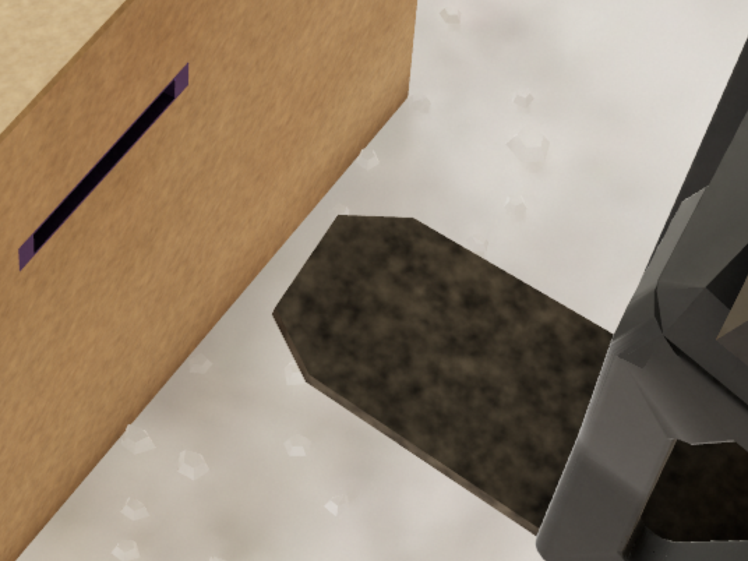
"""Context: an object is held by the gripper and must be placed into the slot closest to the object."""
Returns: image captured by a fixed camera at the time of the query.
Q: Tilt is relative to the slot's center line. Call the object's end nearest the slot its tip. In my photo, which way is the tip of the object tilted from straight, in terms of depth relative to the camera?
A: Toward the camera
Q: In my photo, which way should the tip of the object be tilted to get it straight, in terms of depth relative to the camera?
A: Away from the camera
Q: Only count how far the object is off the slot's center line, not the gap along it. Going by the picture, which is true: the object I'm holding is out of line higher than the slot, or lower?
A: higher
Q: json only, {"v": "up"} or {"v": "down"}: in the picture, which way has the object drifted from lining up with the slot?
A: {"v": "up"}
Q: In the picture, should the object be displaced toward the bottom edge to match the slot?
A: Yes
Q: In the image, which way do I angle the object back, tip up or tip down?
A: Tip down
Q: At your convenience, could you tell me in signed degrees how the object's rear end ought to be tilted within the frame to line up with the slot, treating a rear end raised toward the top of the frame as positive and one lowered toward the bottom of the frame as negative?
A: +3.5°
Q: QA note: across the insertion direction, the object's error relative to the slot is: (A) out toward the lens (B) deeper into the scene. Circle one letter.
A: A
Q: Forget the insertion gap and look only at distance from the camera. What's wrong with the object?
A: Too close to the camera.
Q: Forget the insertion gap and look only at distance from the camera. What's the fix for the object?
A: Move it away from the camera.
